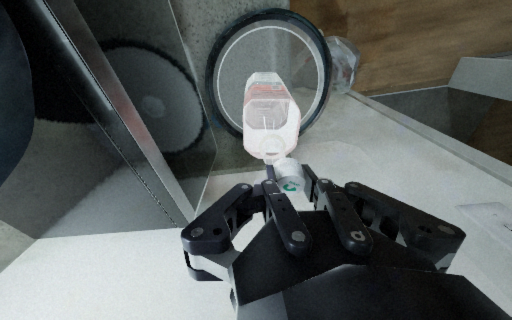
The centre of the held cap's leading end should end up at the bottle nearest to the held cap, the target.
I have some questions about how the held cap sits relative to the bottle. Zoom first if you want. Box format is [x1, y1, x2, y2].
[240, 120, 340, 220]
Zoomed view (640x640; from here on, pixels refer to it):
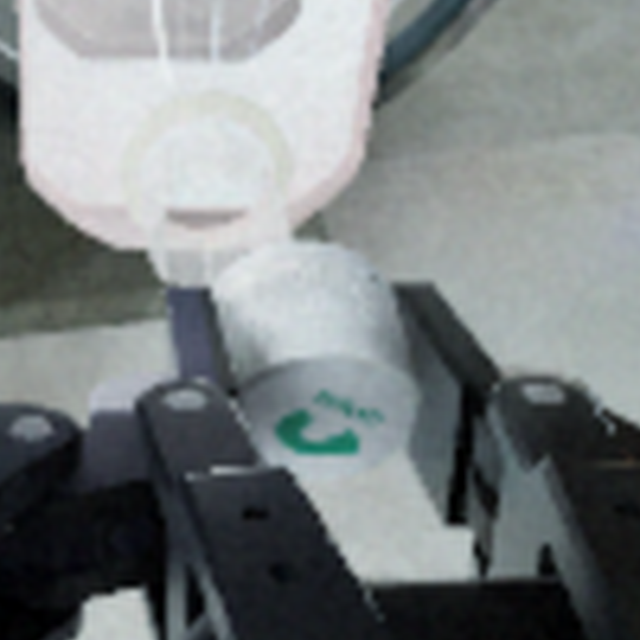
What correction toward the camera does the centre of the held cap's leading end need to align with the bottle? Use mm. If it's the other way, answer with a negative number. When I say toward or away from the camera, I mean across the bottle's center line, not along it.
8
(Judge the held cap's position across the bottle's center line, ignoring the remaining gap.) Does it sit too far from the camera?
Yes.
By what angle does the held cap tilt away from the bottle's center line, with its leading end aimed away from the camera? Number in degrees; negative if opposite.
-6
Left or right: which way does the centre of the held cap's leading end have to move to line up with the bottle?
left
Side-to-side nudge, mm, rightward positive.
-10 mm
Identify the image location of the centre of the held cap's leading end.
(293, 311)
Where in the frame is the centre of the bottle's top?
(218, 238)
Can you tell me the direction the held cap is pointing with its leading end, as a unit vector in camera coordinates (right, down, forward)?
[0.00, -0.67, 0.74]
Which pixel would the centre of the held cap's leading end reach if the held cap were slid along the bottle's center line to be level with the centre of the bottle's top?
(282, 264)
